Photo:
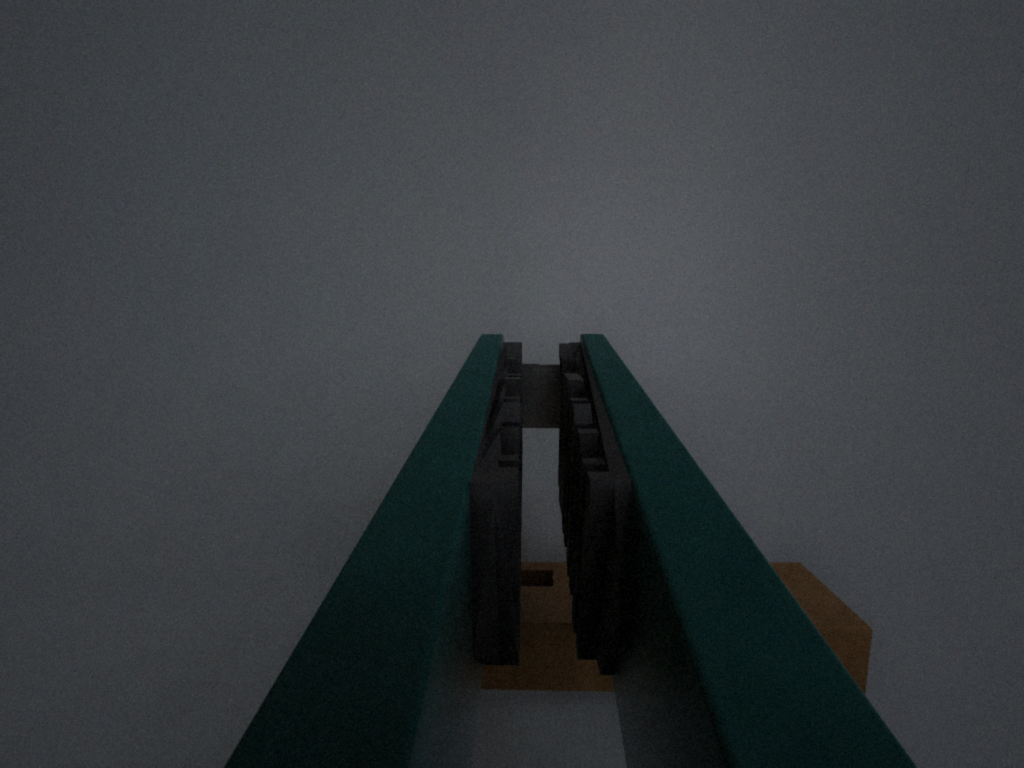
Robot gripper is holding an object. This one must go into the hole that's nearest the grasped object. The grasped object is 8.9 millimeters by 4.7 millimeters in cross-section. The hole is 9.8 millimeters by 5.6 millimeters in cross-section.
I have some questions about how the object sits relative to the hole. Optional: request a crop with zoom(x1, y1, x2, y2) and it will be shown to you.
zoom(300, 320, 630, 650)
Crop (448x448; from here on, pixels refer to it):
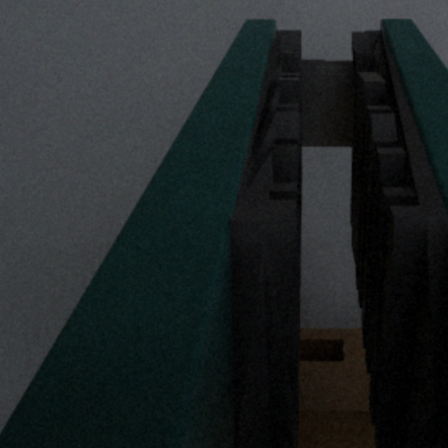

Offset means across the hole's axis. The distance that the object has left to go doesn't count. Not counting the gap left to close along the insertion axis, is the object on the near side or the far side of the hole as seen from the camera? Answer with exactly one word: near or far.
far

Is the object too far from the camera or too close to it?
Too far from the camera, by 2.1 mm.

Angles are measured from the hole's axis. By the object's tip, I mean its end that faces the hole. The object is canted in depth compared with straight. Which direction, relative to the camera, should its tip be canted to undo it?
Toward the camera

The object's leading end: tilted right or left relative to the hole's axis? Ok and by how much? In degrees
left, 1°

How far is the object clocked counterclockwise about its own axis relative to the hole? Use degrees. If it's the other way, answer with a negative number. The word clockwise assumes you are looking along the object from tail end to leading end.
-1

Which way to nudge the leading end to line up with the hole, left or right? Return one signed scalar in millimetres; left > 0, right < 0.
+2.4
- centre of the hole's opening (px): (311, 350)
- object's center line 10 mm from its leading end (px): (324, 76)
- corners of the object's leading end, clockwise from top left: (294, 130), (353, 131), (354, 147), (293, 146)
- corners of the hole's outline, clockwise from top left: (280, 339), (343, 339), (344, 361), (278, 361)
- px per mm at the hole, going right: 6.5
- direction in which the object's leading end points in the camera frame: [0.02, 0.91, 0.42]
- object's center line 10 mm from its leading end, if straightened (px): (322, 71)
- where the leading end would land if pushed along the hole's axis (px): (327, 342)
